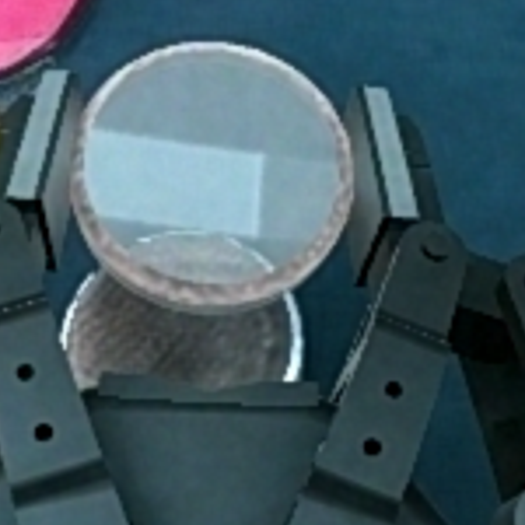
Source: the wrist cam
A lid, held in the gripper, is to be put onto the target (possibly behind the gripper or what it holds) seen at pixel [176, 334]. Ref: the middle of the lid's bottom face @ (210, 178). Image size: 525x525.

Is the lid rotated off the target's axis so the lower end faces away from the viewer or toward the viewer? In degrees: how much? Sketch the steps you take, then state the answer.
Lower end at (210, 178)
10 mm back along its center line: (212, 159)
If it were straight, that would be at (204, 152)
The difference has a component of 7.7 px toward the viewer
At about 4.06 px/mm, that's 7.7 / 4.06 = 1.9 mm
Its upper end leans asin(1.9 / 10) = 11° that way, so its lower end points away from the viewer
Answer: 11° away

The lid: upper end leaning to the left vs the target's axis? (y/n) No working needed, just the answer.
No

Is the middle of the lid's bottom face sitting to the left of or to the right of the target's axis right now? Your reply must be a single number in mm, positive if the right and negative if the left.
17.5

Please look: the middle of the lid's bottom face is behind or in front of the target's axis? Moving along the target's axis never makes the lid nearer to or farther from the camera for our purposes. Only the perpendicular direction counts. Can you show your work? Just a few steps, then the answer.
Lower end at (210, 178), target at (176, 334)
Gap along the axis ≈ 22.1 mm
Pushed straight on, it lands at (220, 226)
Its miss has a component of 89.8 px away from the viewer
Scale that way ≈ 3.84 px/mm
Offset = 89.8 / 3.84 = 23.4 mm
Answer: Behind

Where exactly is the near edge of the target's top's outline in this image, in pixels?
(207, 445)

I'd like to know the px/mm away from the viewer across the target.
4.1

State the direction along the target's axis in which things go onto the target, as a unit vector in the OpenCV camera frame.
[0.18, 0.54, 0.82]

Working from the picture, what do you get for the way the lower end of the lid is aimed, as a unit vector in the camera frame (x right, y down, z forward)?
[0.02, 0.41, 0.91]

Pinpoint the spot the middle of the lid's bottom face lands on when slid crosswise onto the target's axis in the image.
(158, 298)
